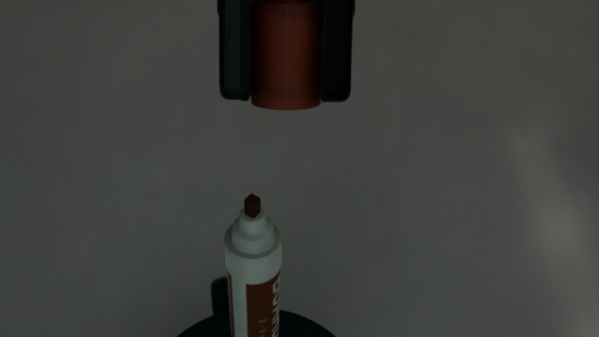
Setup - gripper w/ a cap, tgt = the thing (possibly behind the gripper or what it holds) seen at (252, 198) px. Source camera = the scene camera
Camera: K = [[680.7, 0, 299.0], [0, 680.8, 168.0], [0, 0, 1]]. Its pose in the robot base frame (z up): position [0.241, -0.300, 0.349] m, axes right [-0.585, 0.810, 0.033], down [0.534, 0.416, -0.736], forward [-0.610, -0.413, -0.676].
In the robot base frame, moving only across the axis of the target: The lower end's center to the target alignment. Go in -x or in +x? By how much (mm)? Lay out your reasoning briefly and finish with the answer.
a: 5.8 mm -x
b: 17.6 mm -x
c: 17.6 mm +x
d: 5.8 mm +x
Move right ≈ -9.2 mm, along [-0.61, 0.79, 0.00]
Move away from the camera ≈ -0.2 mm, along [-0.79, -0.61, 0.00]
x: -9.2 × -0.61 + -0.2 × -0.79 = 5.8 mm
=> d
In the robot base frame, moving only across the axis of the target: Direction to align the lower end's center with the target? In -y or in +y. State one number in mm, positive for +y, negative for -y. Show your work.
Move right ≈ -9.2 mm, along [-0.61, 0.79, 0.00]
Move away from the camera ≈ -0.2 mm, along [-0.79, -0.61, 0.00]
y: -9.2 × 0.79 + -0.2 × -0.61 = -7.1 mm
=> -7.1
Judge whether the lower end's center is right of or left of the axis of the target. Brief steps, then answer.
Lower end at [285, 103], target at [252, 198]
Gap along the axis ≈ 34.8 mm
Pushed straight on, it lands at [283, 198]
Its miss has a component of 31.3 px right
Scale that way ≈ 3.42 px/mm
Offset = 31.3 / 3.42 = 9.2 mm
=> Right
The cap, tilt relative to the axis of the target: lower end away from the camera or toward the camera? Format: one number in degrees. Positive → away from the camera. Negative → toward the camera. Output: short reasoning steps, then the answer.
If it were straight, the cap would be seen about 53° from end-on
It's seen about 78° from end-on
Its back end leans 78 - 53 = 25° away from the camera, so its lower end points toward the camera
=> -25
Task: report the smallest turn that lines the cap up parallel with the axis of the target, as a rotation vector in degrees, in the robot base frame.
[-16, 20, 0]
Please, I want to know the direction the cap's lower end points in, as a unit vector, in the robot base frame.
[0.34, 0.27, -0.90]
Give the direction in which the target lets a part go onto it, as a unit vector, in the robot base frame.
[0.00, 0.00, -1.00]
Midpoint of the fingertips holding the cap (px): [285, 94]
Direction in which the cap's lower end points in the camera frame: [-0.01, 0.96, 0.29]
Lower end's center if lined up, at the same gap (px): [250, 103]
